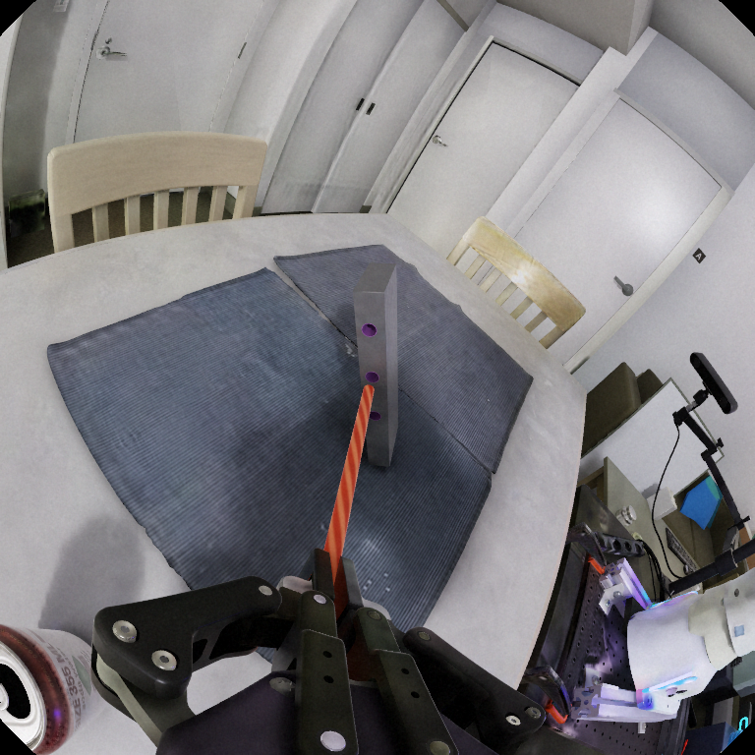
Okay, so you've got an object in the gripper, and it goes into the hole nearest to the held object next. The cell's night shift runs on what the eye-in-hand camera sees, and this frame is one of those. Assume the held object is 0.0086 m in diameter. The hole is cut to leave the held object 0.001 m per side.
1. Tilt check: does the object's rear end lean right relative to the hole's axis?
yes
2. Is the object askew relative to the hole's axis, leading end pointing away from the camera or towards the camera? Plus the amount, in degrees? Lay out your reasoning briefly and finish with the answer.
If it were straight, the object would be seen about 43° from end-on
It's seen about 30° from end-on
Its rear end leans 43 - 30 = 13° towards the camera, so its leading end points away from the camera
=> away, 13°
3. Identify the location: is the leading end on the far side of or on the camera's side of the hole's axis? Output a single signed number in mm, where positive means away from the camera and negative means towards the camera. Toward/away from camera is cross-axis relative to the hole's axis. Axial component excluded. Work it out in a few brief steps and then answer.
Leading end at [368, 389], hole at [372, 377]
Gap along the axis ≈ 7.4 mm
Pushed straight in, it lands at [370, 383]
Its miss has a component of 6.3 px away from the camera
Scale that way ≈ 0.94 px/mm
Offset = 6.3 / 0.94 = 6.7 mm
=> 6.7
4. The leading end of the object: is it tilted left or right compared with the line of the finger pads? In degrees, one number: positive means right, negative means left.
1
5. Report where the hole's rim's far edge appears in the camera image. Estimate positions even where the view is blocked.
[370, 381]
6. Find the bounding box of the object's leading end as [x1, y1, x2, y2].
[363, 384, 374, 394]
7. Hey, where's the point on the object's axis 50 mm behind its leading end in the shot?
[360, 426]
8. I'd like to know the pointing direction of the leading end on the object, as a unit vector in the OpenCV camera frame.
[0.09, -0.46, 0.88]
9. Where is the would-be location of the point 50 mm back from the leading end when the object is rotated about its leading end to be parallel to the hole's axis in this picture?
[353, 436]
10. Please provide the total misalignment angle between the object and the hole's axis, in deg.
13°
